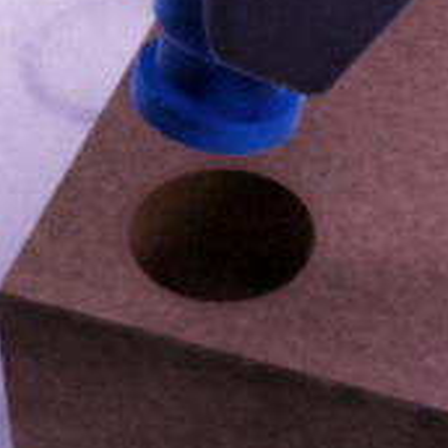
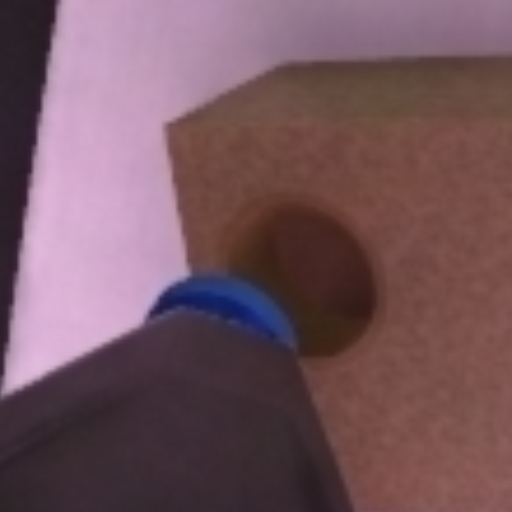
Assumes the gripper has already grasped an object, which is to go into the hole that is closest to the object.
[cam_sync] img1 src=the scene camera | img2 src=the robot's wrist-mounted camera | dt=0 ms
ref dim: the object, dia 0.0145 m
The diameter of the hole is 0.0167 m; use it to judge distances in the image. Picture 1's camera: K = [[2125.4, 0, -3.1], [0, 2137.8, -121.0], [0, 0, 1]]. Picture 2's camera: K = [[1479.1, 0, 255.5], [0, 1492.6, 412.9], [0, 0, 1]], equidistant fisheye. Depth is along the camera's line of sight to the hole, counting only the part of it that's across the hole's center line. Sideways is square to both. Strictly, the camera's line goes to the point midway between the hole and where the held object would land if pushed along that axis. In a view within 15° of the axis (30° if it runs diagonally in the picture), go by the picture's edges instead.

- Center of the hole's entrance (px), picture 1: [221, 233]
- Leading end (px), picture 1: [213, 106]
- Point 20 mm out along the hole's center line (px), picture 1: [214, 61]
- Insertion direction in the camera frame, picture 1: [0.09, 0.82, 0.57]
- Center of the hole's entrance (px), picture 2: [300, 282]
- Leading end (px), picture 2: [222, 340]
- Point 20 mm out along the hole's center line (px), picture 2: [204, 360]
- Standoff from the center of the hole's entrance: 15.5 mm
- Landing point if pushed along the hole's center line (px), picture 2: [295, 281]
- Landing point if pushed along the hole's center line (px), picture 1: [218, 237]

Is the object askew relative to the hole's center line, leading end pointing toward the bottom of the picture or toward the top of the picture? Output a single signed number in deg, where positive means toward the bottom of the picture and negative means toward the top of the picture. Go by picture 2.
-12.8

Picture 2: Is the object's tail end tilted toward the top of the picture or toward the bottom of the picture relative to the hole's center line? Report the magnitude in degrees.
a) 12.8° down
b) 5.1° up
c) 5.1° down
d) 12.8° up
a

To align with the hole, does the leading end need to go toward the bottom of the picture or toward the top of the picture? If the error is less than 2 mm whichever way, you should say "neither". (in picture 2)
neither

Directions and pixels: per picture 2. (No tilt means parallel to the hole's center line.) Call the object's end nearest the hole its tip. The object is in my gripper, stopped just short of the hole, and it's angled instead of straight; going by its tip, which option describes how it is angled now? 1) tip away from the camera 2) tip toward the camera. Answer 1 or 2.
1
